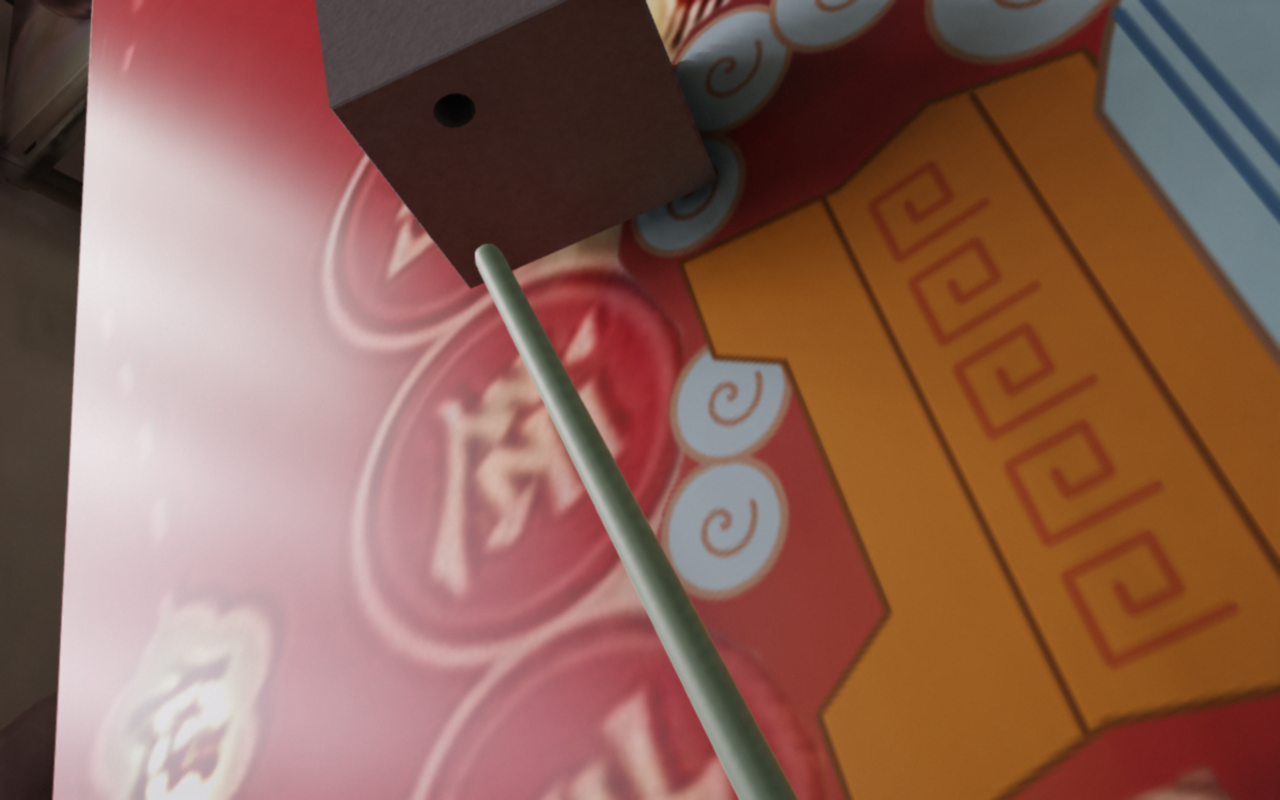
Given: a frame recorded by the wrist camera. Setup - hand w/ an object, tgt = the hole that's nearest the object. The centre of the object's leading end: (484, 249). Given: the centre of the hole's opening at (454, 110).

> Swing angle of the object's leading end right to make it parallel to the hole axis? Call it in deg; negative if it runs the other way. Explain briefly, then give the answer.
Leading end at (484, 249)
50 mm back along its center line: (635, 542)
If it were straight, that would be at (558, 568)
The difference has a component of 81.1 px right
At about 8.9 px/mm, that's 81.1 / 8.9 = 9.1 mm
Its tail end leans asin(9.1 / 50) = 10° that way, so its leading end points left
Answer: 10
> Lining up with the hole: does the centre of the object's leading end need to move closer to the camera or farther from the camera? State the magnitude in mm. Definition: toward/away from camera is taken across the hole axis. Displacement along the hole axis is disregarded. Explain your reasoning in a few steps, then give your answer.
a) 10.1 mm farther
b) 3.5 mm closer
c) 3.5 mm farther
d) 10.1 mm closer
Leading end at (484, 249), hole at (454, 110)
Gap along the axis ≈ 33.8 mm
Pushed straight in, it lands at (448, 93)
Its miss has a component of 18.3 px closer to the camera
Scale that way ≈ 5.22 px/mm
Offset = 18.3 / 5.22 = 3.5 mm
Answer: c
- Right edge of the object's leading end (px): (497, 245)
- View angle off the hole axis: 39 degrees
